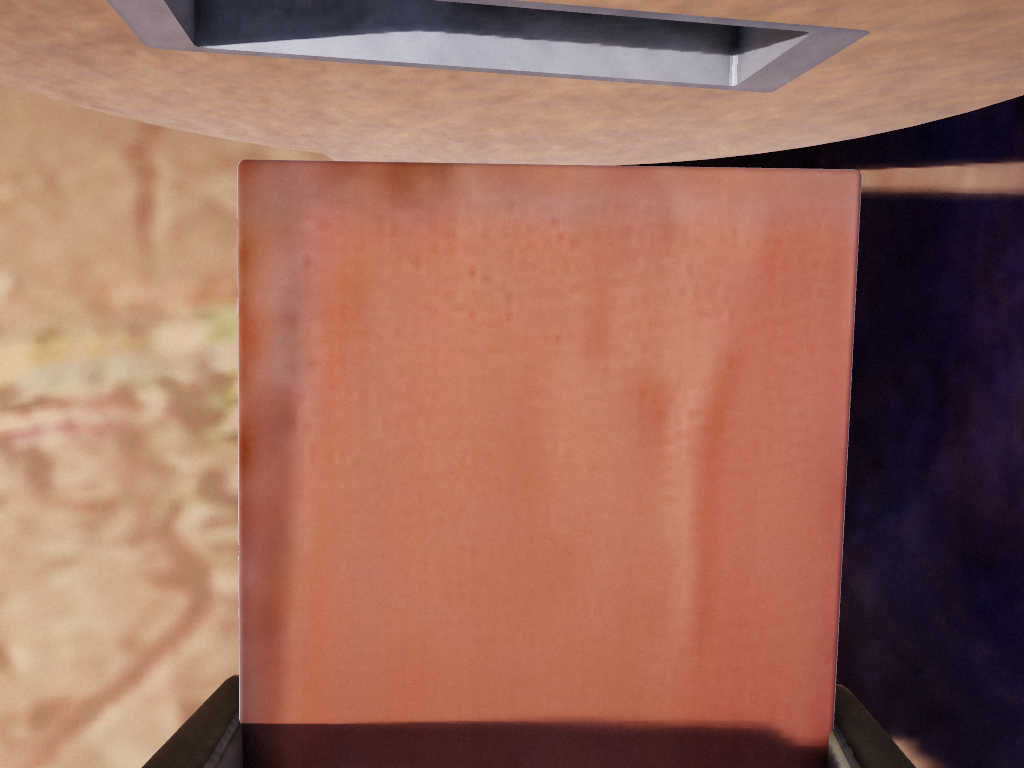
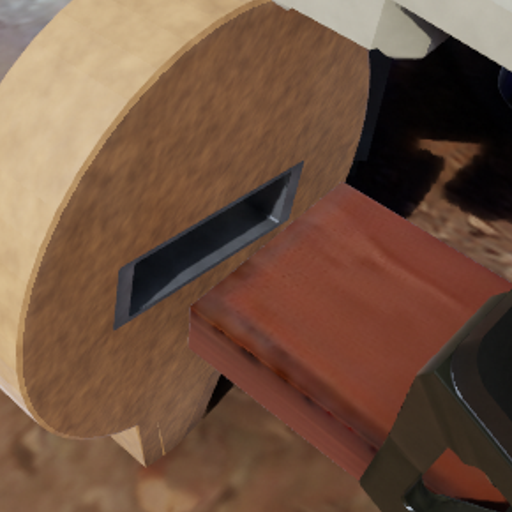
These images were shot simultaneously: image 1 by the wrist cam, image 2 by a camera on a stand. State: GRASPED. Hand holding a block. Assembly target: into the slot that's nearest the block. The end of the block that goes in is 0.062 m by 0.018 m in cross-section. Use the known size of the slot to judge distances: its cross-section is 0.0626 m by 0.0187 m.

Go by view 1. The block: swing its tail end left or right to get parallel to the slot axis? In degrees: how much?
0.2° left
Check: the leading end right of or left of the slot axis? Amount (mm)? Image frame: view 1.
6 mm right
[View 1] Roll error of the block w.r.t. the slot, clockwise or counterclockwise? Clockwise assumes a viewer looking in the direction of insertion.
Counterclockwise
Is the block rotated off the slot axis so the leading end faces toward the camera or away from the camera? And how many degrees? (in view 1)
0.7° toward
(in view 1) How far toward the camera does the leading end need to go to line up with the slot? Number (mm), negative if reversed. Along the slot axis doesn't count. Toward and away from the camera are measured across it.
3
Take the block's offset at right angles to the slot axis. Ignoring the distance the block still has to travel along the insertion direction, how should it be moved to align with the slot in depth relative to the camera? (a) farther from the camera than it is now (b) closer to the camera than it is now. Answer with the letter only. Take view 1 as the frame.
b
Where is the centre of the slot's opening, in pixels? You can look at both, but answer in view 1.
(488, 40)
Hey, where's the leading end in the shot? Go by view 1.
(545, 178)
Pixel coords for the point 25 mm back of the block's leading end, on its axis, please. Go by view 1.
(540, 406)
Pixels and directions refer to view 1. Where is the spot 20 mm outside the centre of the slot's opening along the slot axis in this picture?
(484, 233)
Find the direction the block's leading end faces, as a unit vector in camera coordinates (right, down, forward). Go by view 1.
[0.02, -1.00, -0.07]
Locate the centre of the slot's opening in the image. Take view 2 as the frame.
(213, 241)
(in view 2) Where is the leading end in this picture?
(266, 262)
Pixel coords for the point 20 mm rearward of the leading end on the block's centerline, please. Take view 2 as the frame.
(325, 302)
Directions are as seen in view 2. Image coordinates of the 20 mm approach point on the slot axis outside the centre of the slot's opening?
(270, 280)
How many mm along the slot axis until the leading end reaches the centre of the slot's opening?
14 mm
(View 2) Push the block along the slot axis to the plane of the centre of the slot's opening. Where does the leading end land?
(229, 236)
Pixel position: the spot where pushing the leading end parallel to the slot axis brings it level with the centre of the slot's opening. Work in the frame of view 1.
(549, 51)
